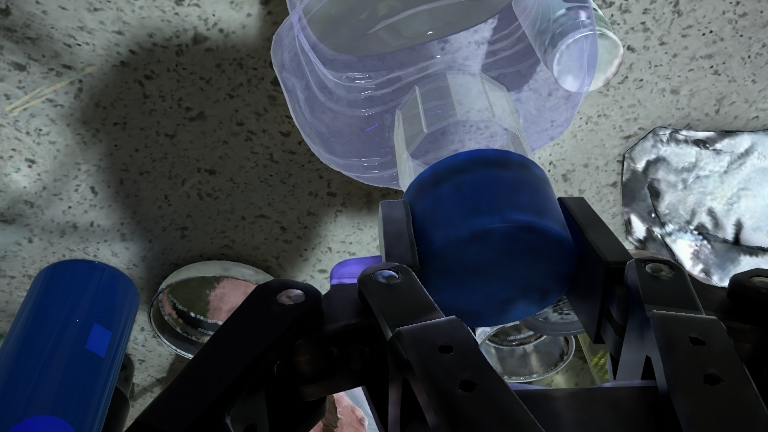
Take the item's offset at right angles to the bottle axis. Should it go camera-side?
Yes.

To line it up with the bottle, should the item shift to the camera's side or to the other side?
the camera's side

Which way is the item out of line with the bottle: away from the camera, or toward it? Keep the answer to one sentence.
It is out of line away from the camera.

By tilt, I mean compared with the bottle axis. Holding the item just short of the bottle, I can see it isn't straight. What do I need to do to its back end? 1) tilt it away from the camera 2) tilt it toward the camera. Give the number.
2
